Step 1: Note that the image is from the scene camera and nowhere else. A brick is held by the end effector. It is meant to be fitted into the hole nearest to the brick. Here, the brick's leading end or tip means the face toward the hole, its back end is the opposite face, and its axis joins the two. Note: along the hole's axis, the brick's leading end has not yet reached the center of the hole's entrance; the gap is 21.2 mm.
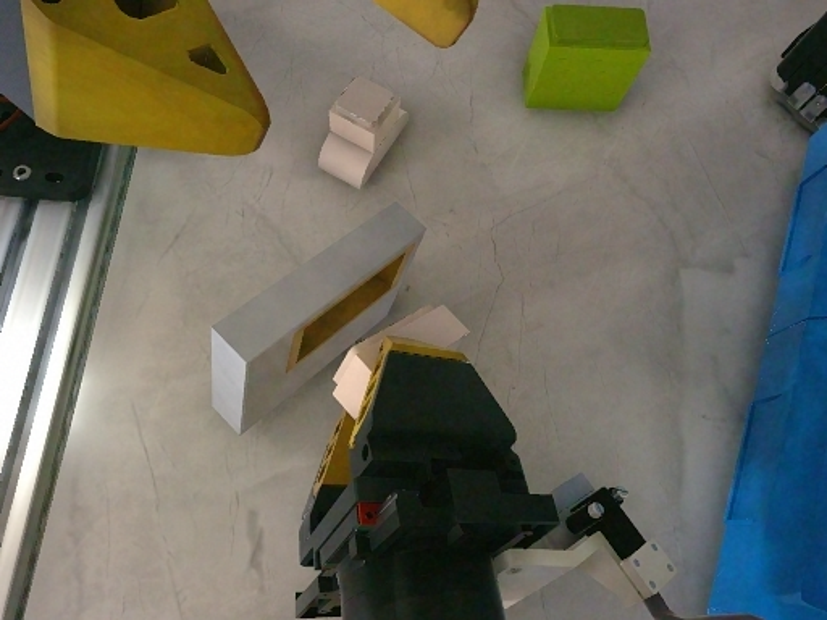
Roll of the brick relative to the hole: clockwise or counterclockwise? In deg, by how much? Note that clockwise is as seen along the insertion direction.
clockwise, 14 degrees
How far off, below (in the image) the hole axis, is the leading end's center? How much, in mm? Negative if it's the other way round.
+1
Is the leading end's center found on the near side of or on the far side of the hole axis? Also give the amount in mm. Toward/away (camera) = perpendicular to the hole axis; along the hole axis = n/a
Hard to tell from this view: somewhere between 0 mm and 13 mm to the far side. A closer look or another angle would help.
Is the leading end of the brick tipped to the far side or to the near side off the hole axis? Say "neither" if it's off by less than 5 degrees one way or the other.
neither
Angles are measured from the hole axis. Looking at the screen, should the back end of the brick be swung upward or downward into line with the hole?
upward
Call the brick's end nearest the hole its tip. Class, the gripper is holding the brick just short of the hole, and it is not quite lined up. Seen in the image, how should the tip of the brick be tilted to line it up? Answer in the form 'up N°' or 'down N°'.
down 3°
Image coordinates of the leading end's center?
[383, 340]
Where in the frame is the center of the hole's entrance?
[351, 306]
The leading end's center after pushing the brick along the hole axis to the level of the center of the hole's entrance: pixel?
[352, 310]
